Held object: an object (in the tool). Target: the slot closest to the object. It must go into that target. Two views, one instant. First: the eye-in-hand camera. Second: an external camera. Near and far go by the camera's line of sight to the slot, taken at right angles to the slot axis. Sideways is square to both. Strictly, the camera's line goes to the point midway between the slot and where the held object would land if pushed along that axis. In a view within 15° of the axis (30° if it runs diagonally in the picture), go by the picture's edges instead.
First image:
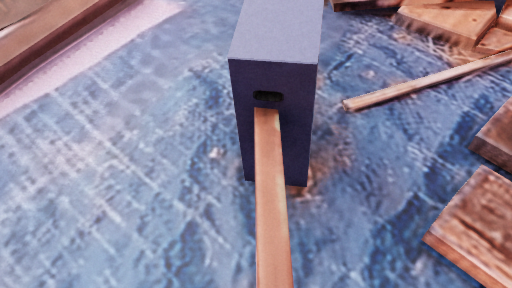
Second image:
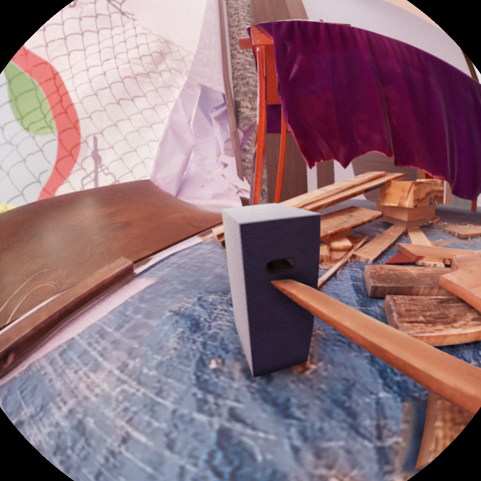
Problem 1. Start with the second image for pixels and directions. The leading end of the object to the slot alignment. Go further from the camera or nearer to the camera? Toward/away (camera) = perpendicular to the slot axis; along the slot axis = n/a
Nearer
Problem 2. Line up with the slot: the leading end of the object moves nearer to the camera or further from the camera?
Nearer
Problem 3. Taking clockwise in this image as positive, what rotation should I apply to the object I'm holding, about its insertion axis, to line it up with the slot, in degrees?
-12°
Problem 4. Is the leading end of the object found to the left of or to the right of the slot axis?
Left
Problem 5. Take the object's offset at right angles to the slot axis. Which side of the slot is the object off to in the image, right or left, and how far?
Left, 4 mm
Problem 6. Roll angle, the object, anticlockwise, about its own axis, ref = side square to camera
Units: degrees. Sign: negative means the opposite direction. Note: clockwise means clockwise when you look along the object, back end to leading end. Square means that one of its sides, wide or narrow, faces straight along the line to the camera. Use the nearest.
30
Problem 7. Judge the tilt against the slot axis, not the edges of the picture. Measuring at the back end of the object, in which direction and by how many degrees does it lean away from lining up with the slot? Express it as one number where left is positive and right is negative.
-10°
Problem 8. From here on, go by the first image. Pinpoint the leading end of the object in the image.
[266, 108]
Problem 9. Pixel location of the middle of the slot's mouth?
[268, 96]
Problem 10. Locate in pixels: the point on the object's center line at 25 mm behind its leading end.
[267, 153]
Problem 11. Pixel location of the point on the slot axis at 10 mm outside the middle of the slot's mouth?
[264, 113]
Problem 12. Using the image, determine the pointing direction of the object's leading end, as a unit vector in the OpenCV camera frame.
[-0.01, -0.76, 0.65]
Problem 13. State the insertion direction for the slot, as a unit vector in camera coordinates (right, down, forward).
[0.16, -0.79, 0.60]
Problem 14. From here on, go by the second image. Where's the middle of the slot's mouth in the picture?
[280, 265]
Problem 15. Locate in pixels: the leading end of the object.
[281, 280]
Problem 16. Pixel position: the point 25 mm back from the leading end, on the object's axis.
[322, 306]
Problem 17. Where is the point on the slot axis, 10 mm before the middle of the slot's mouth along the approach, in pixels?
[291, 275]
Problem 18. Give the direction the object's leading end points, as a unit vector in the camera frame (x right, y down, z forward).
[-0.37, -0.17, 0.91]
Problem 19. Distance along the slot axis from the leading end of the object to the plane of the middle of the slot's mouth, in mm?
2 mm
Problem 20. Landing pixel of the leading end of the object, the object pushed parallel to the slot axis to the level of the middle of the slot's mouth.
[279, 278]
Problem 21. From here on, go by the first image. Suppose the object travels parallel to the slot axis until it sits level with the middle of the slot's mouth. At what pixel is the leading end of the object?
[266, 105]
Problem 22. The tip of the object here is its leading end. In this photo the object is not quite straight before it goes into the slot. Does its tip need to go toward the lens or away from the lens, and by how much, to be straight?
Toward the lens, 5°
